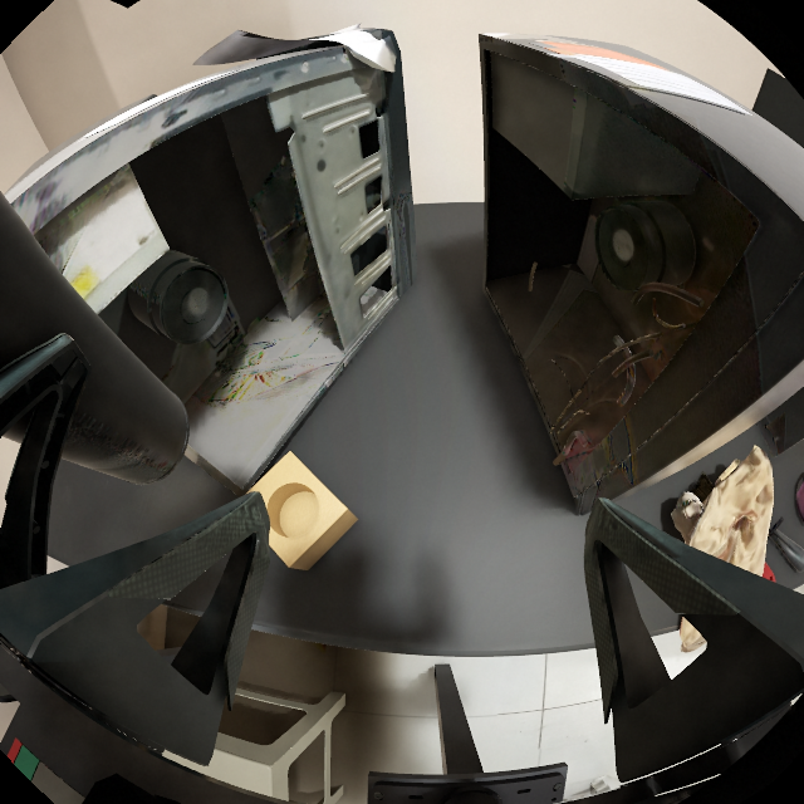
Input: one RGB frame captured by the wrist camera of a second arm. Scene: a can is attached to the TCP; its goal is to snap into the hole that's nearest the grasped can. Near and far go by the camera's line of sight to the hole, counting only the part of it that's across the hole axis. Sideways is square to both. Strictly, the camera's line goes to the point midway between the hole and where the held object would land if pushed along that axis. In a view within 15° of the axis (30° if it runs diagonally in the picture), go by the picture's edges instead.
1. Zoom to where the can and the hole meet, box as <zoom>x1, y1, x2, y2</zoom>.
<zoom>0, 180, 480, 660</zoom>
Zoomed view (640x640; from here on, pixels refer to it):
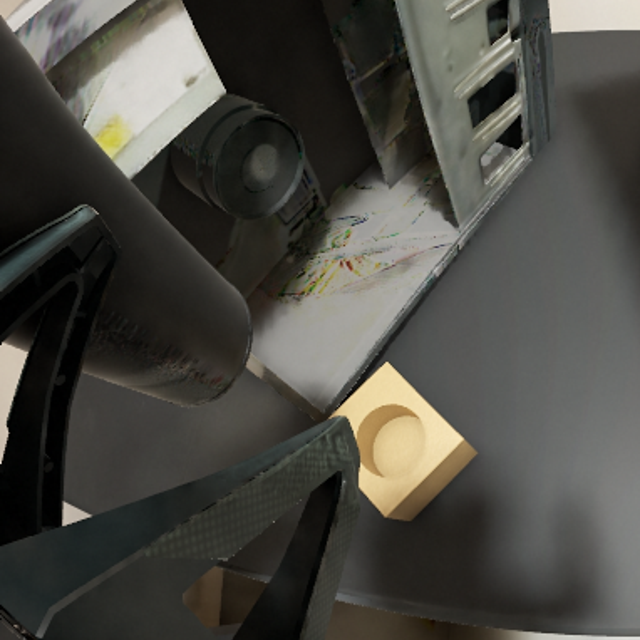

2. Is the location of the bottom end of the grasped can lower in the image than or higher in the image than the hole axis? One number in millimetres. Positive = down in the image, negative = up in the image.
11.2

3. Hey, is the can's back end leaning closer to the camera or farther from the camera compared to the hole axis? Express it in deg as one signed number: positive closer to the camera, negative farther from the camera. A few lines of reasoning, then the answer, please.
If it were straight, the can would be seen about 48° from end-on
It's seen about 31° from end-on
Its back end leans 48 - 31 = 17° closer to the camera, so its leading end points farther from the camera
Answer: 17

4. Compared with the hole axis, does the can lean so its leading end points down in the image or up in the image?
up

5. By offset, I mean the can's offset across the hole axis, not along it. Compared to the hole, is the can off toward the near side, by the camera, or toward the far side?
Toward the far side, 12.4 mm.

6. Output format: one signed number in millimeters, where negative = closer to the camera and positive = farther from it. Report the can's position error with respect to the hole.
12.4

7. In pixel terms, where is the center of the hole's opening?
x=389, y=440

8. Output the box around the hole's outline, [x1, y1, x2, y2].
[355, 404, 425, 477]

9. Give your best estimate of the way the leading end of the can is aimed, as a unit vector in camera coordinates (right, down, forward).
[-0.18, 0.32, 0.93]

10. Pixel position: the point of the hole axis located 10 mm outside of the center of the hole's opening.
x=384, y=437

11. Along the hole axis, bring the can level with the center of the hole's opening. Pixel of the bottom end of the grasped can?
x=368, y=445

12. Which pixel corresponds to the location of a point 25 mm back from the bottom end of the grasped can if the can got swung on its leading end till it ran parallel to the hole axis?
x=154, y=310
